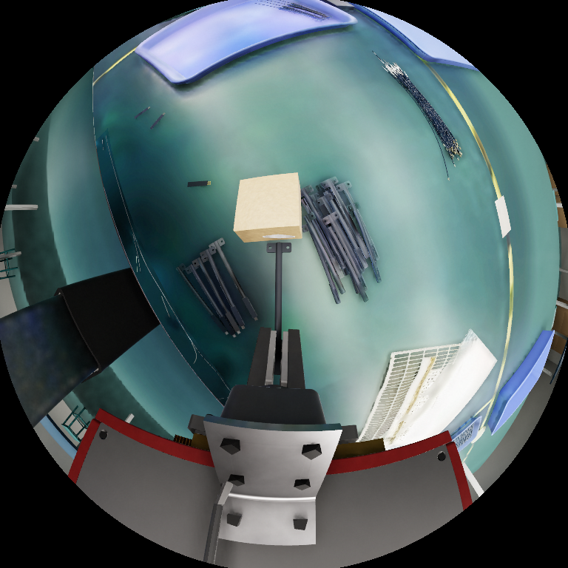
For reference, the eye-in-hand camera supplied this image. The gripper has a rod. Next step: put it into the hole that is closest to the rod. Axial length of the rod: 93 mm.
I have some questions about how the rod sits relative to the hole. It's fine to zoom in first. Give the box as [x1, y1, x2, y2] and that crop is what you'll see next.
[210, 220, 330, 340]
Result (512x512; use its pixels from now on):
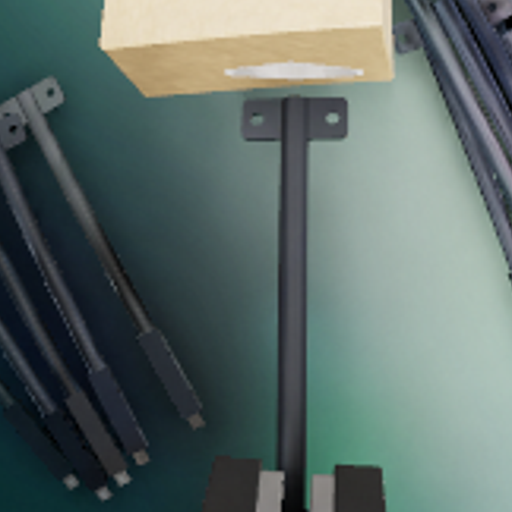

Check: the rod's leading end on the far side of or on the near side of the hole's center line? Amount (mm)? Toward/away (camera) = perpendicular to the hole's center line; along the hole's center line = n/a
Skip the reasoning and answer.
4 mm to the far side

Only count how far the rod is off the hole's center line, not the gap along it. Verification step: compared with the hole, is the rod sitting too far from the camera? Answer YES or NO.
YES
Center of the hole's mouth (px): x=293, y=70
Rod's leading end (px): x=294, y=98
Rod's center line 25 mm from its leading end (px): x=293, y=240
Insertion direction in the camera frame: [0.01, -0.98, 0.20]
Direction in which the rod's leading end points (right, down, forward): [0.01, -0.98, 0.18]
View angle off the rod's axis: 68°
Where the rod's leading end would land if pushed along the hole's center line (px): x=295, y=79
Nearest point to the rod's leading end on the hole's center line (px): x=293, y=90
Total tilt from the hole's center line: 1°
